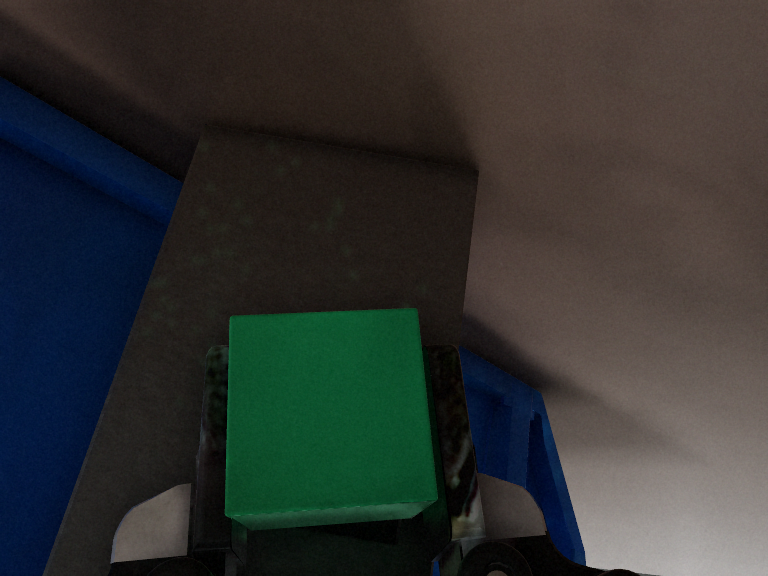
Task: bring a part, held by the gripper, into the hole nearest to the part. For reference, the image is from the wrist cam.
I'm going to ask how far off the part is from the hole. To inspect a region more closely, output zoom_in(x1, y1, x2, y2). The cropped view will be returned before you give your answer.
zoom_in(140, 246, 470, 576)
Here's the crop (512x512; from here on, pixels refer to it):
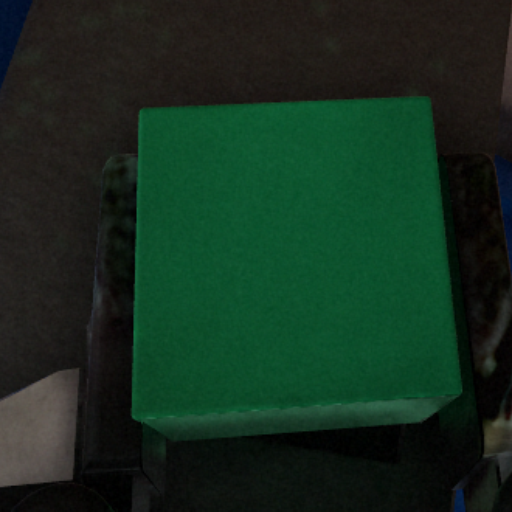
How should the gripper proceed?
Turn the part 14° clockwise, as seen from its rear end. Then push it straight in.
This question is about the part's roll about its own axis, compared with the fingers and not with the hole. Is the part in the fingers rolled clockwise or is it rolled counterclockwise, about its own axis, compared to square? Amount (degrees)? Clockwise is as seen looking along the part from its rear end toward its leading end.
1° counterclockwise
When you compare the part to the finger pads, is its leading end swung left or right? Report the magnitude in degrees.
0°
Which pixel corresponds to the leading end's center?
(293,304)
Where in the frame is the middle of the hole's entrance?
(291,304)
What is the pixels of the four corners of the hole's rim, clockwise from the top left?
(195,161), (436,203), (400,465), (129,417)
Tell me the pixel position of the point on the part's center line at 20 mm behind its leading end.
(293,273)
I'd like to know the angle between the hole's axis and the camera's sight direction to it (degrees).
11
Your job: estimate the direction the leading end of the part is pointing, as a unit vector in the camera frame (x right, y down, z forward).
[-0.08, 0.42, 0.91]
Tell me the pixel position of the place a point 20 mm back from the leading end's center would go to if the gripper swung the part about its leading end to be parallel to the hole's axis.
(290,272)
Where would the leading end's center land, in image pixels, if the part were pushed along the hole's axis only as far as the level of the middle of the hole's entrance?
(293,304)
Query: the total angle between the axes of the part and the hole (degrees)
1
